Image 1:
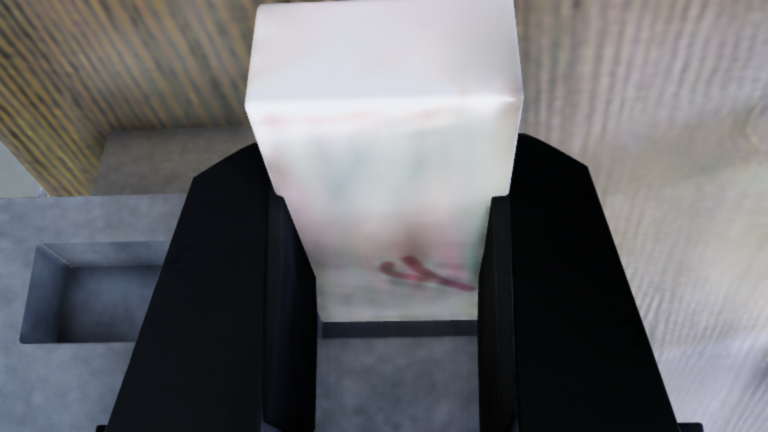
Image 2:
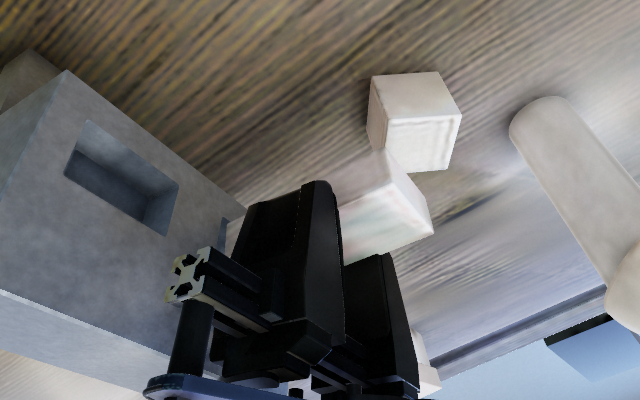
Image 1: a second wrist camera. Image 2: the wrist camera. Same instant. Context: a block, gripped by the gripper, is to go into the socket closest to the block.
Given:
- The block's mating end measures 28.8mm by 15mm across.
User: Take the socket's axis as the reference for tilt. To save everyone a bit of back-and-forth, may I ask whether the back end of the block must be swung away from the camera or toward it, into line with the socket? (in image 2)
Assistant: Toward
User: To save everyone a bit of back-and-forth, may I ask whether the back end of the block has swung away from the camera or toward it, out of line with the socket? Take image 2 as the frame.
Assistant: Away
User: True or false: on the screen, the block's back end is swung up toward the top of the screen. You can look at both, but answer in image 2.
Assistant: True
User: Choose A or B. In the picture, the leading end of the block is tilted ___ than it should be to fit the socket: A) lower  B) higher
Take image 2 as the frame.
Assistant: A
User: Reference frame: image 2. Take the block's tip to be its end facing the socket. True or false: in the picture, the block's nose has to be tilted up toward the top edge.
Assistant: True
